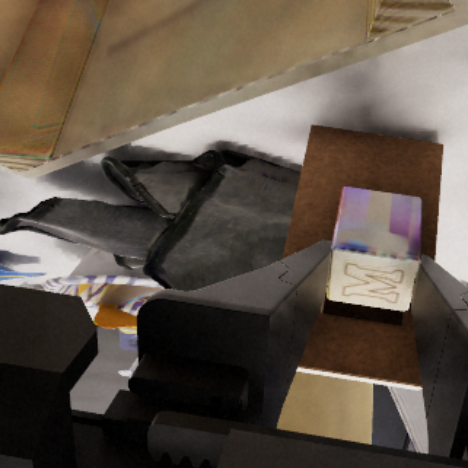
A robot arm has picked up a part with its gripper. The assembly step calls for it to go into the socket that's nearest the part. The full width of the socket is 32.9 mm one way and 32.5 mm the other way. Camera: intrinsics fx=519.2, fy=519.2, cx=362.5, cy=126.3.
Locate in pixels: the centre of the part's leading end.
[370, 272]
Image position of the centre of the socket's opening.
[368, 276]
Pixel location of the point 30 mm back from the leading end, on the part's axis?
[380, 220]
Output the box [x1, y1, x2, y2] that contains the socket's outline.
[320, 230, 414, 326]
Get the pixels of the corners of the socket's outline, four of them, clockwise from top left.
[334, 230], [414, 243], [406, 326], [320, 313]
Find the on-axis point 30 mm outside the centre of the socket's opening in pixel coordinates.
[374, 256]
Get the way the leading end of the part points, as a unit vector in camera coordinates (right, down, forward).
[-0.10, 0.77, 0.63]
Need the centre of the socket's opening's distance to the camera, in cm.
21.2 cm
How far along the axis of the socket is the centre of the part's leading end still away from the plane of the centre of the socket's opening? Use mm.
Can't tell exactly when looking along the axis: probably 0 to 22 mm. A look from the side would help.
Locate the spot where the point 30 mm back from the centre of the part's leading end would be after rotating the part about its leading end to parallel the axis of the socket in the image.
[376, 251]
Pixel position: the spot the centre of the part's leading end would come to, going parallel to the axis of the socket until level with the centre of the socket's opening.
[369, 277]
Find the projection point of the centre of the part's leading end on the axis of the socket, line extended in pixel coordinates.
[370, 272]
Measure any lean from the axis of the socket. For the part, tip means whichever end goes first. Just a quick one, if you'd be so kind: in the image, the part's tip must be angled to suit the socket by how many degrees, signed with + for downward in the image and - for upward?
-22°
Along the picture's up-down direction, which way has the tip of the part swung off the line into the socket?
Downward
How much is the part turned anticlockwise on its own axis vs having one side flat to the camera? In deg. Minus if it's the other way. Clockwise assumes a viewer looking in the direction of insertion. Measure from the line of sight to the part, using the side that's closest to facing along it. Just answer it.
+4
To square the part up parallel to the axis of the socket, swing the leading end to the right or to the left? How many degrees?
right, 3°
